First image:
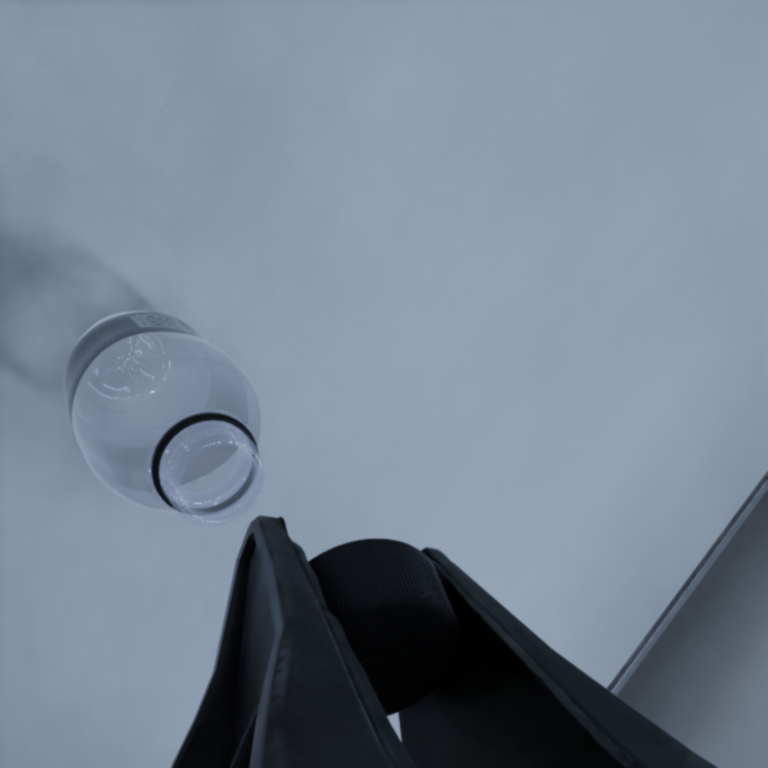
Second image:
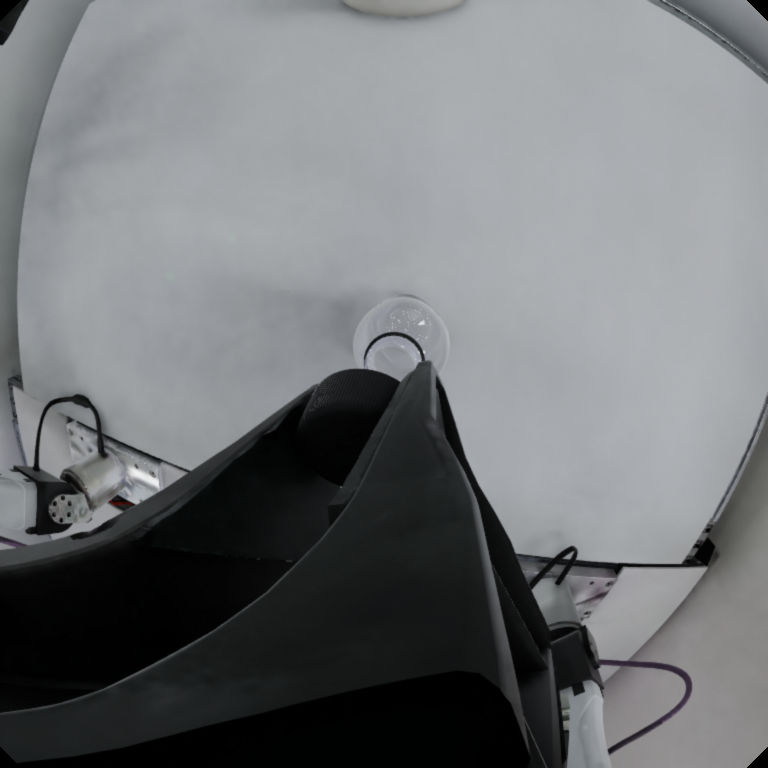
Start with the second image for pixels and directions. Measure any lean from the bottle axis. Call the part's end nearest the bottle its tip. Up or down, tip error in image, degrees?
Up 19°
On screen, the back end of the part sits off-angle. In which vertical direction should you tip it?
Up
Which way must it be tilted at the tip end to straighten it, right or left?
left
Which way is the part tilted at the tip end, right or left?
Right
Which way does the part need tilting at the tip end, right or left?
Left
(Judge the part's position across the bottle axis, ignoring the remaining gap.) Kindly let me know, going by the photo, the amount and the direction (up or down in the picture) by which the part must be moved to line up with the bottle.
Down, 6.4 mm
